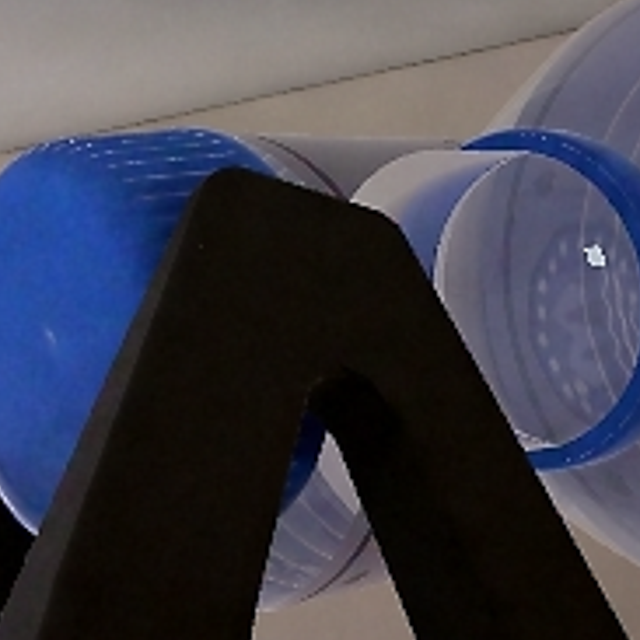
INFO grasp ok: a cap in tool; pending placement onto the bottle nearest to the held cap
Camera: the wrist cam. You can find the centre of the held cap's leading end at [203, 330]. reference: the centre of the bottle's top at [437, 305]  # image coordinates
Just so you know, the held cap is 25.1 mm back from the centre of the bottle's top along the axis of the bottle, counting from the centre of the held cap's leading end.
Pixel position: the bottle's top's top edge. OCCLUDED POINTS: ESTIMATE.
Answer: [422, 149]

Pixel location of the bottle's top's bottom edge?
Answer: [453, 465]

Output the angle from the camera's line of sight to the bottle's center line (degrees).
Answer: 38.4 deg

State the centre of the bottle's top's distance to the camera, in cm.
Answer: 13.7 cm

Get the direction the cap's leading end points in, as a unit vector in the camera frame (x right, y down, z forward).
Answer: [0.81, -0.02, 0.58]

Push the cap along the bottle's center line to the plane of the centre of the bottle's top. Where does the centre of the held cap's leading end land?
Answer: [421, 313]

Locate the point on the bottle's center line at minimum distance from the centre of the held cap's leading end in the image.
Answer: [218, 322]

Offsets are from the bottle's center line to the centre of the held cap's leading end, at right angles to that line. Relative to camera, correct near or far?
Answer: Near

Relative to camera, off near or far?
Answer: Far

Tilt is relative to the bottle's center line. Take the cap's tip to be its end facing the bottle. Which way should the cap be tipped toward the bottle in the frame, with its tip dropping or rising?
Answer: dropping

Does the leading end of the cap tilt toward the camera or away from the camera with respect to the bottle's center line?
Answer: Toward
